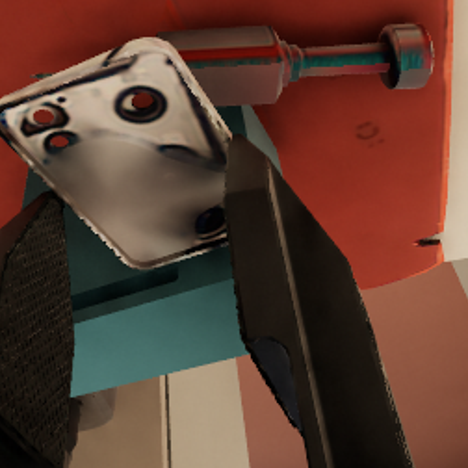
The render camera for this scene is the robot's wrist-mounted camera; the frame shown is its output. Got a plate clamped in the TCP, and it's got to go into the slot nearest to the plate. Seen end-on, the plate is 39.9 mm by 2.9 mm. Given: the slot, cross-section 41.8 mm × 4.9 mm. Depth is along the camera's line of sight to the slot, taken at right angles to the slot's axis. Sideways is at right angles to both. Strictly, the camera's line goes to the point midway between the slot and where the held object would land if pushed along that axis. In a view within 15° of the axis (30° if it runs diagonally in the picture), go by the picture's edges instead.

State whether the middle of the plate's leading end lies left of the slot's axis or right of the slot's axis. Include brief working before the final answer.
Leading end at [208, 247], slot at [104, 293]
Gap along the axis ≈ 1.7 mm
Pushed straight in, it lands at [211, 250]
Its miss has a component of 108.3 px right
Scale that way ≈ 4.09 px/mm
Offset = 108.3 / 4.09 = 26.5 mm
Answer: right

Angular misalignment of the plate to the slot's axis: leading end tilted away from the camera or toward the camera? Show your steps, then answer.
If it were straight, the plate would be seen about 41° from end-on
It's seen about 39° from end-on
Its rear end leans 41 - 39 = 2° toward the camera, so its leading end points away from the camera
Answer: away

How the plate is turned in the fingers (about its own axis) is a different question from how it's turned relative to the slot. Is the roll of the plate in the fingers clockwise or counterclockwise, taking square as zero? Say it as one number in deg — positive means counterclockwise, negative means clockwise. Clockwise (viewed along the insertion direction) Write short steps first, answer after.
Across its leading end, its midline runs from [142, 268] to [279, 224]
Square in the fingers, that would run from [142, 268] to [279, 224]
So it's rolled about 0°
Answer: 0
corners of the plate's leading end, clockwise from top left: [142, 263], [278, 219], [281, 229], [143, 273]
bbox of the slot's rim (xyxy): [35, 262, 178, 322]
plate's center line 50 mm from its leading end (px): [102, 115]
